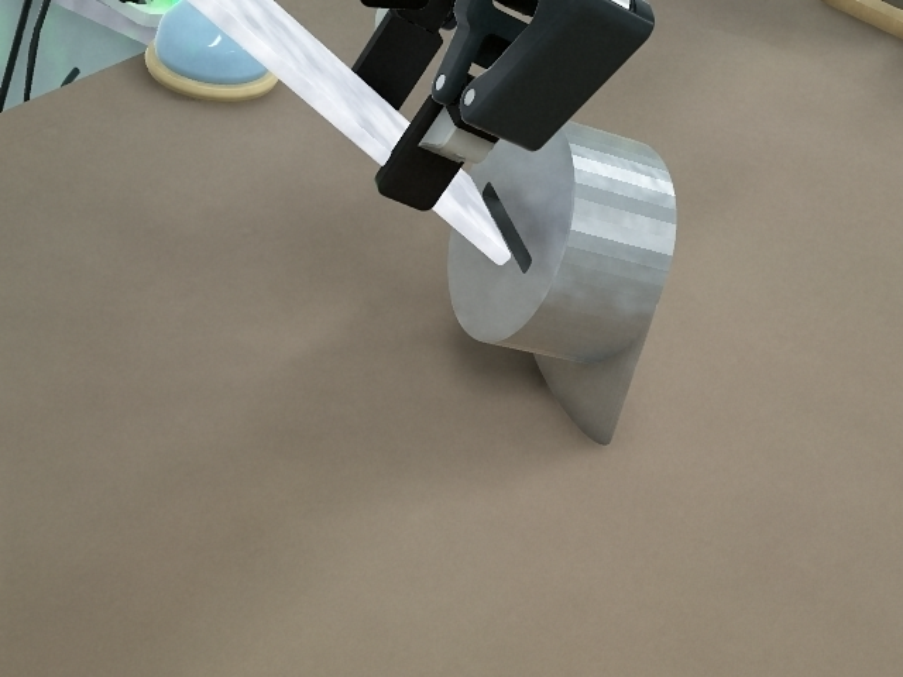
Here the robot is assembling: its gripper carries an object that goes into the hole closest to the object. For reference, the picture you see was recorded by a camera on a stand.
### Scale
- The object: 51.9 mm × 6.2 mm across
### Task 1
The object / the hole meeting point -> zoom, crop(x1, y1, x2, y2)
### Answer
crop(0, 0, 530, 530)
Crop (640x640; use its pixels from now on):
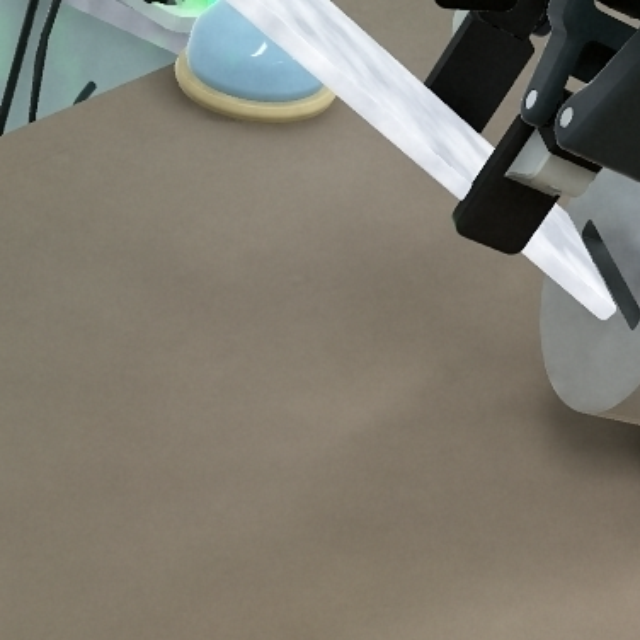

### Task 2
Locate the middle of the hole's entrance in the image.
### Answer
(610, 273)

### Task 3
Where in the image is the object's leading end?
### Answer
(586, 267)

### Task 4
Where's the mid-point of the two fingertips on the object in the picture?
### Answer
(452, 192)

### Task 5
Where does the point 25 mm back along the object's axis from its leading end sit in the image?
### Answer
(534, 222)

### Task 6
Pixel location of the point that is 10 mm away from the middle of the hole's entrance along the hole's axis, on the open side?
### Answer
(582, 265)

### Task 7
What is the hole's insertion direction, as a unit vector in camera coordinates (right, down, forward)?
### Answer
[0.86, 0.18, 0.47]

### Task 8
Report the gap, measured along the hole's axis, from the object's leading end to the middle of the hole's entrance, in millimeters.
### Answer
8.5

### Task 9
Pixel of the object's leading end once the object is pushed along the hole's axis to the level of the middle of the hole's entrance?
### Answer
(610, 273)

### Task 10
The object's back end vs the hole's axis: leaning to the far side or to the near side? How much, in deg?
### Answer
12 degrees to the near side

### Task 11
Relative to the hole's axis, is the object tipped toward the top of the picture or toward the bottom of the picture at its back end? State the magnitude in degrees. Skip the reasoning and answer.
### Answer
21 degrees up

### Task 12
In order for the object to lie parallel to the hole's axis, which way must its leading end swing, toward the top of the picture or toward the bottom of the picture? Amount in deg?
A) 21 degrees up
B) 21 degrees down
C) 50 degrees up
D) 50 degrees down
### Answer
A

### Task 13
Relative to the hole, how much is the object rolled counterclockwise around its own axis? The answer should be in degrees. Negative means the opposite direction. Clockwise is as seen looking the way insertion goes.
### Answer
0

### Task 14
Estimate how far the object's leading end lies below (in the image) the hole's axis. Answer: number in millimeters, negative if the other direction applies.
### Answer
+0.2
